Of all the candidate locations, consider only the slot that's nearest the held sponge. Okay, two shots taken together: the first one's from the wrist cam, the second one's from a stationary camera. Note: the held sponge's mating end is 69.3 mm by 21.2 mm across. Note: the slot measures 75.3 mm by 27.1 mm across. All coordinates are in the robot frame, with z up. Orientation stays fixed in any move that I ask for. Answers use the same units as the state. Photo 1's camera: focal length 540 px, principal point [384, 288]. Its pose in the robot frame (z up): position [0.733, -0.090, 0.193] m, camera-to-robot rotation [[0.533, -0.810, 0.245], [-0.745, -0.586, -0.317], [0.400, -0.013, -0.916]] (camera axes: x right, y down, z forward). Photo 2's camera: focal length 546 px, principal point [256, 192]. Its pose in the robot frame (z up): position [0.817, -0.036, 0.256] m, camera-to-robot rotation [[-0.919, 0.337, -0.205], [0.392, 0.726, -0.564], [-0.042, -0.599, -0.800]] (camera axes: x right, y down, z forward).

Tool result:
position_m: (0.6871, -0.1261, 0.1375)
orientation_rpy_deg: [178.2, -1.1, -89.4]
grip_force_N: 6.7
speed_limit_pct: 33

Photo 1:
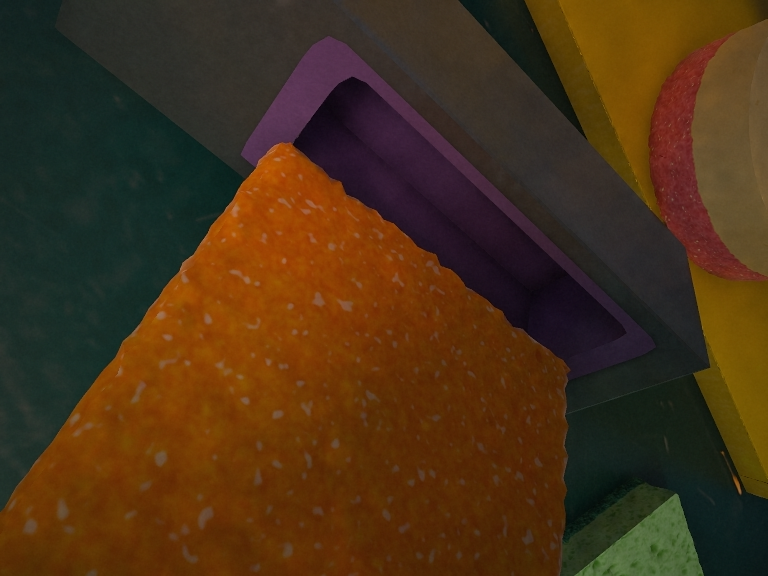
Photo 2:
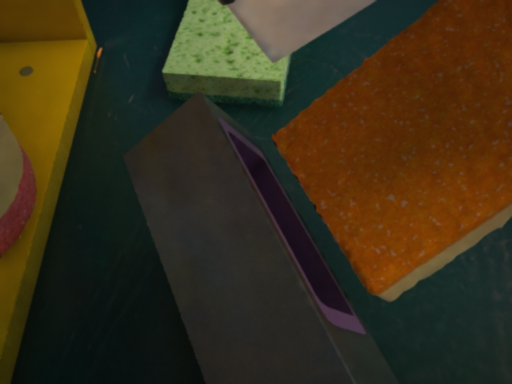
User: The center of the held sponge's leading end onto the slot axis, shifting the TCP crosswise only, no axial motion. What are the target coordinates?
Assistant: (0.6900, -0.1312, 0.1422)
